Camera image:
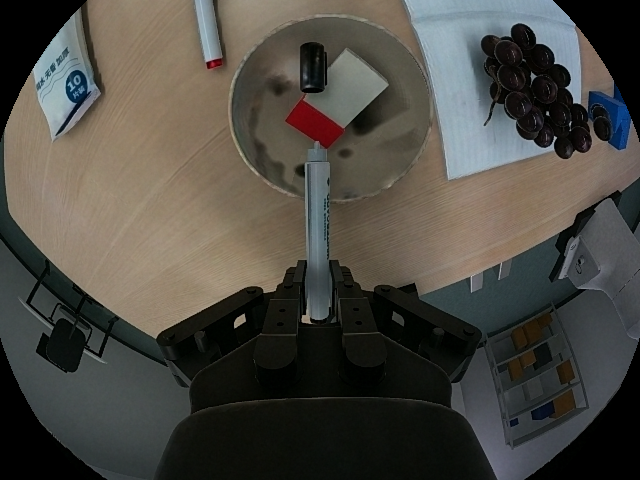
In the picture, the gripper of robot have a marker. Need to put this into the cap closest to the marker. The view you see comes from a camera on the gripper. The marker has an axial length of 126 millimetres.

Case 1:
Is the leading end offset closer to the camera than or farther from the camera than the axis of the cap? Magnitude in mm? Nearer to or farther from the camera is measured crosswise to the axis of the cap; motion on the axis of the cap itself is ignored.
Unclear from this view: somewhere between 3.0 mm closer and 7.0 mm farther. A closer look or another angle would help.
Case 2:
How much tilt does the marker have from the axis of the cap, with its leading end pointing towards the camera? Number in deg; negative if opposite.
-4
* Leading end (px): (317, 141)
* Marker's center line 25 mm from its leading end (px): (317, 181)
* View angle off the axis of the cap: 74°
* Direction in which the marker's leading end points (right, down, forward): [-0.01, -0.95, -0.30]
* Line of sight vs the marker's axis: 83°
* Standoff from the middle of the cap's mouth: 31.8 mm
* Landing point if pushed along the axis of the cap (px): (316, 91)
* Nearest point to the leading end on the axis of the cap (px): (313, 141)
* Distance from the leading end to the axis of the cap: 2.7 mm
